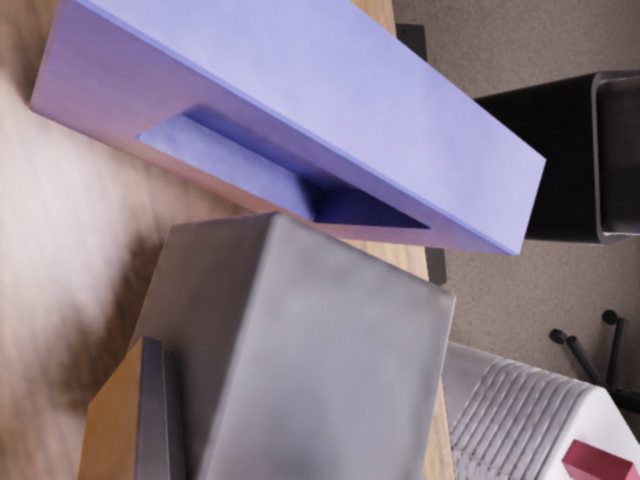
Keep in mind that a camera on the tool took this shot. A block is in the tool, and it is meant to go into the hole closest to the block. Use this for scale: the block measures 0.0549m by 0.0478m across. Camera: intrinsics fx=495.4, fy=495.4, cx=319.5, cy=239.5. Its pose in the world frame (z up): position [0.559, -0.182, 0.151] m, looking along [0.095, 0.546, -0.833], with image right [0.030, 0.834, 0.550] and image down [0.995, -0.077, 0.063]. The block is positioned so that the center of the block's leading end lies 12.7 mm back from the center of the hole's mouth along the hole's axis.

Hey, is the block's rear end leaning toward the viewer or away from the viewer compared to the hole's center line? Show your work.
If it were straight, the block would be seen about 84° from end-on
It's seen about 79° from end-on
Its rear end leans 84 - 79 = 5° toward the viewer, so its leading end points away from the viewer
=> toward

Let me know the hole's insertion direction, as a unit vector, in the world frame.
[-0.91, 0.42, 0.00]

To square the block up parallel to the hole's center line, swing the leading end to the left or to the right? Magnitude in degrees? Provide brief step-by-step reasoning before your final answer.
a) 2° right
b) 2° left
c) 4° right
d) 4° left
Leading end at (311, 257)
50 mm back along its center line: (254, 472)
If it were straight, that would be at (240, 462)
The difference has a component of 15.3 px to the right
At about 4.44 px/mm, that's 15.3 / 4.44 = 3.4 mm
Its rear end leans asin(3.4 / 50) = 4° that way, so its leading end points to the left
=> c

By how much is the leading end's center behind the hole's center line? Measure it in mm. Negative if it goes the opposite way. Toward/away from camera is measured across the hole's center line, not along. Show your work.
Leading end at (311, 257), hole at (275, 181)
Gap along the axis ≈ 12.7 mm
Pushed straight in, it lands at (328, 208)
Its miss has a component of 8.3 px away from the viewer
Scale that way ≈ 0.91 px/mm
Offset = 8.3 / 0.91 = 9.1 mm
=> 9.1

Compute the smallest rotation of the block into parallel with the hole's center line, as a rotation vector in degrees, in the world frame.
[3, 6, -1]

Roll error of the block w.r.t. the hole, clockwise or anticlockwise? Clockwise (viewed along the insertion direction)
clockwise

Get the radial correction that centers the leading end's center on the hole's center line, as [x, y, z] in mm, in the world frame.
[-7.0, -15.1, 1.2]

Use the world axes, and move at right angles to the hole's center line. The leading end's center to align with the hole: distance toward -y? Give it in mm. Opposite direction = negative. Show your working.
Move to the right ≈ -13.9 mm, along [0.37, 0.79, 0.49]
Move away from the viewer ≈ -9.1 mm, along [0.20, 0.44, -0.87]
y: -13.9 × 0.79 + -9.1 × 0.44 = -15.0 mm
=> 15.0
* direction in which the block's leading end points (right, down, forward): [0.25, -0.94, 0.23]
